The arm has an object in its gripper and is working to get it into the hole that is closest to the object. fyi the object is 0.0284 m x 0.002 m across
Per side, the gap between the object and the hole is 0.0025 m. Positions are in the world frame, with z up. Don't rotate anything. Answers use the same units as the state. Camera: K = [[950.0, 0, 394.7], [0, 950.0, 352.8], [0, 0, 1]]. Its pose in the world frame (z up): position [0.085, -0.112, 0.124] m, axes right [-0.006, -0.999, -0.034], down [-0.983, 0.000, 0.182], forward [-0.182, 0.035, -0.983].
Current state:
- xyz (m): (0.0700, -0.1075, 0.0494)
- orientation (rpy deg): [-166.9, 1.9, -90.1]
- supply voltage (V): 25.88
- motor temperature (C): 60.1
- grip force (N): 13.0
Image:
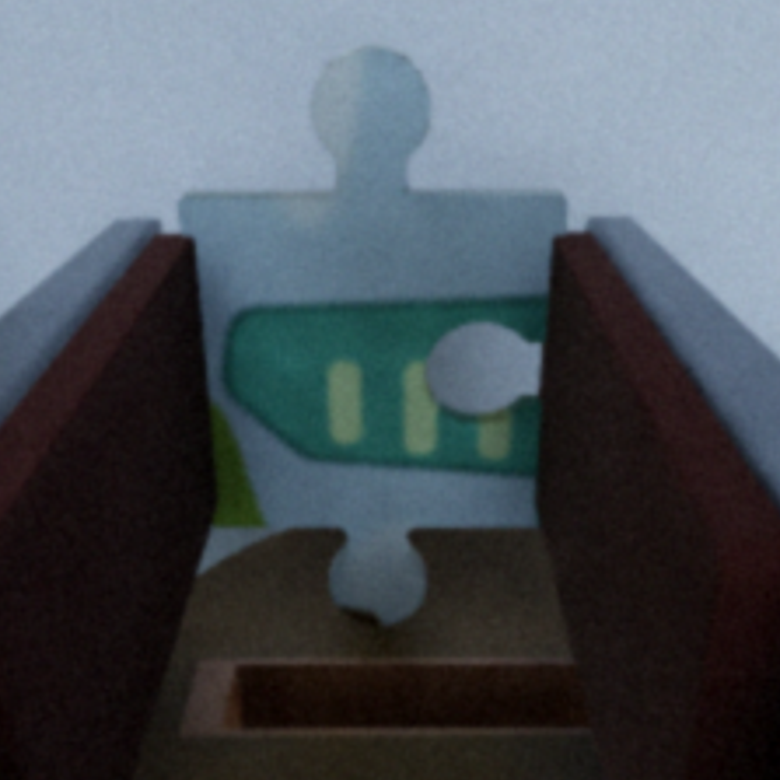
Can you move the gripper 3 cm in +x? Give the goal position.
(0.1000, -0.1075, 0.0494)
